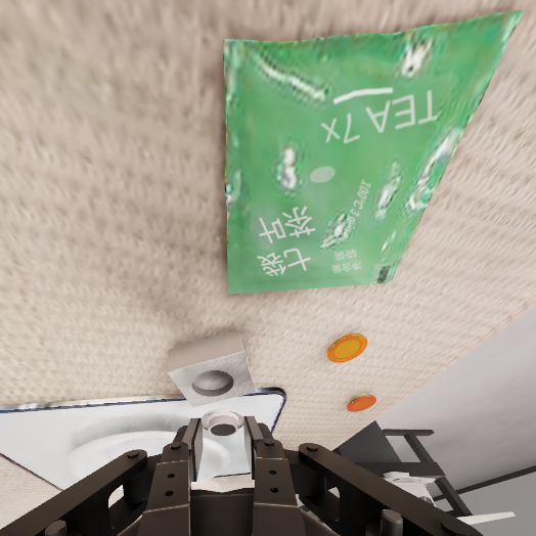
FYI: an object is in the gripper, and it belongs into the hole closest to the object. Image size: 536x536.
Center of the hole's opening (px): (212, 384)
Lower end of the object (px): (222, 415)
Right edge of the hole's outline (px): (233, 382)
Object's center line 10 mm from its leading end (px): (223, 429)
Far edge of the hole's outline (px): (214, 396)
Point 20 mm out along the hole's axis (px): (215, 408)
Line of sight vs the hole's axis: 52°
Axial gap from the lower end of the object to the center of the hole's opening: 22.6 mm
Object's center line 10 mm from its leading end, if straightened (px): (224, 429)
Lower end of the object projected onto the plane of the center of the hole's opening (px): (219, 388)
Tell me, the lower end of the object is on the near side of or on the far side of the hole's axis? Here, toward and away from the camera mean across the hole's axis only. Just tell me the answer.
Far side
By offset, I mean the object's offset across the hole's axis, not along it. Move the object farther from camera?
No
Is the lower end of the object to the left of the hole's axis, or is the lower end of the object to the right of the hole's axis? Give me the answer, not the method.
Right
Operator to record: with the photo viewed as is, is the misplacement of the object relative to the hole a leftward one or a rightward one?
Rightward
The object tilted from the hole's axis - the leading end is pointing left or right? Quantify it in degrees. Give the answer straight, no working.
Right, 4°
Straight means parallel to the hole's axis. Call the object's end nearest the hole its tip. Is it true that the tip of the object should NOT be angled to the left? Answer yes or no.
no
